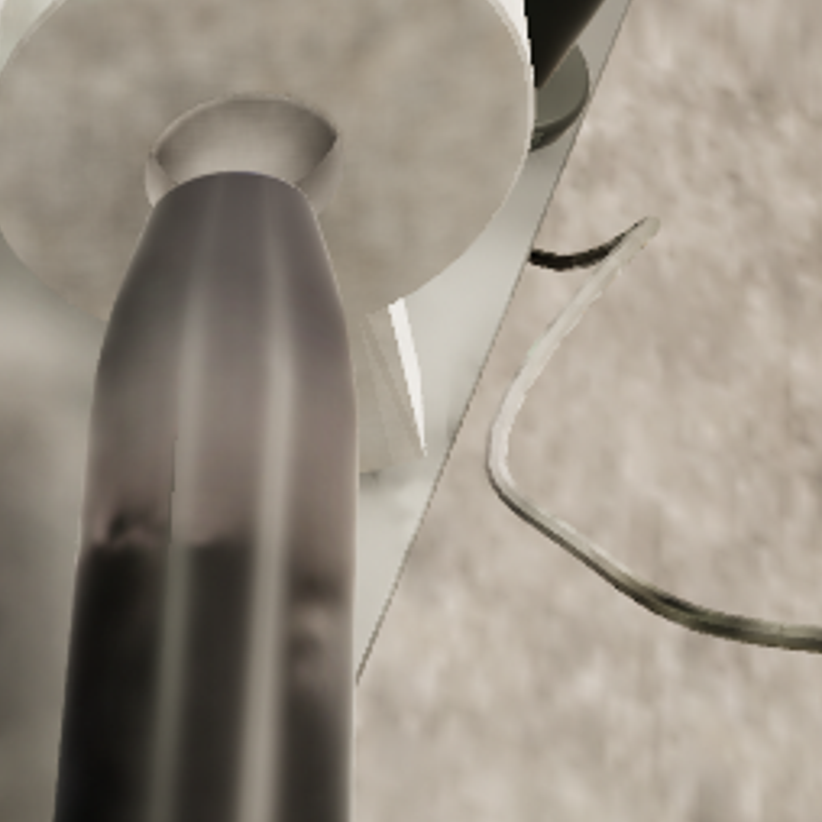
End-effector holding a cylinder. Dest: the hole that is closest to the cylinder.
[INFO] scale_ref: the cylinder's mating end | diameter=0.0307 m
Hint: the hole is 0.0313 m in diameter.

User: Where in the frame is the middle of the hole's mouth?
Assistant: (242, 174)
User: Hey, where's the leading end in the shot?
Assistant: (229, 215)
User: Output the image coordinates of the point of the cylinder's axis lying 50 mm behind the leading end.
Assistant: (213, 516)
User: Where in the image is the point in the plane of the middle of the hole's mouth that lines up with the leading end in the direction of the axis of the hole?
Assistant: (230, 161)
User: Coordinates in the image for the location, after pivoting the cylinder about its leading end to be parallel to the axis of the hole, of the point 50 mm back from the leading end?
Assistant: (223, 487)
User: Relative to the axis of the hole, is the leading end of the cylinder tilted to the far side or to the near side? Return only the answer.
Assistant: near side
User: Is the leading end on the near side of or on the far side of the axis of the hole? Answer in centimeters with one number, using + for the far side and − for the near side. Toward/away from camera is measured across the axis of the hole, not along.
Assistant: -0.29
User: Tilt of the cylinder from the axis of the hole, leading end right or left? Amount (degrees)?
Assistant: right, 2°
